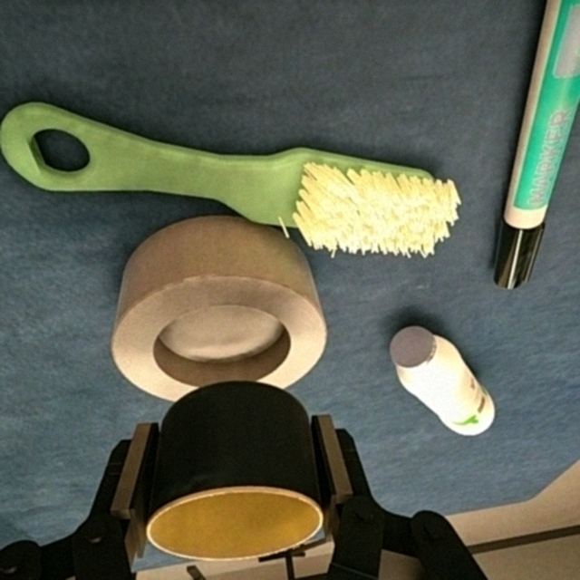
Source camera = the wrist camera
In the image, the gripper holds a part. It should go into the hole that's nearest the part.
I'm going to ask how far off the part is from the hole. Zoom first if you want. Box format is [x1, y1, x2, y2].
[10, 210, 370, 570]
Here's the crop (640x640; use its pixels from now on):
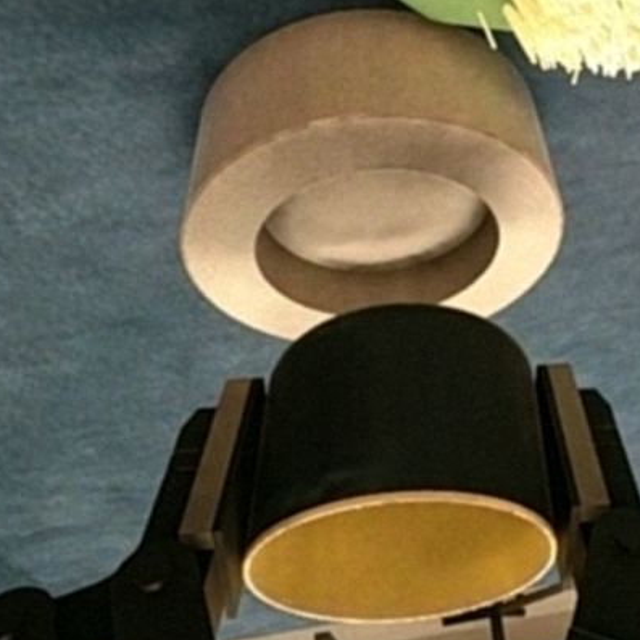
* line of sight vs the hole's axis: 53°
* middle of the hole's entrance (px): (380, 251)
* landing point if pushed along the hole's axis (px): (396, 260)
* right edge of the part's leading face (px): (519, 363)
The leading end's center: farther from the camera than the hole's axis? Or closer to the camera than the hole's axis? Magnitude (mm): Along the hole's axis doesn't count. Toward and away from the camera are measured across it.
farther, 4.5 mm
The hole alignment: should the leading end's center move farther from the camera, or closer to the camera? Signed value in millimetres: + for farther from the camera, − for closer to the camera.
-4.5
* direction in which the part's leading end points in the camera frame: [-0.10, -0.65, 0.75]
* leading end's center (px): (403, 369)
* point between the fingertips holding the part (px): (403, 411)
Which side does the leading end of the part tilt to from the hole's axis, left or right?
right
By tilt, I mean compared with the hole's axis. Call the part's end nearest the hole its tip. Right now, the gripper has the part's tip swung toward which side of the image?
Right
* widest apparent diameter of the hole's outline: 247 px
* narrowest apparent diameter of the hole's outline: 147 px
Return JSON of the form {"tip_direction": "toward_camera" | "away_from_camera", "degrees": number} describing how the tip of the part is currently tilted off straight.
{"tip_direction": "away_from_camera", "degrees": 4}
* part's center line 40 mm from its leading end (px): (403, 561)
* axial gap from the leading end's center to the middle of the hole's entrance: 29.9 mm
